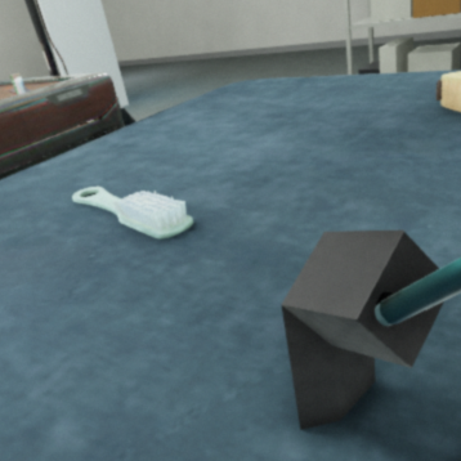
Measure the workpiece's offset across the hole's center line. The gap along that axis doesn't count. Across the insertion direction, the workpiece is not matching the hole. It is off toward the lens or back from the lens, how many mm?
Toward the lens, 3.5 mm.
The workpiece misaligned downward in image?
Yes
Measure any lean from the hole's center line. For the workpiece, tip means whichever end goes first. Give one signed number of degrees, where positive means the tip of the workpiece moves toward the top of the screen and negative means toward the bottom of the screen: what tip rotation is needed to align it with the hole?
28
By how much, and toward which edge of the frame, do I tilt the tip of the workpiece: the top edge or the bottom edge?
28° toward the top edge
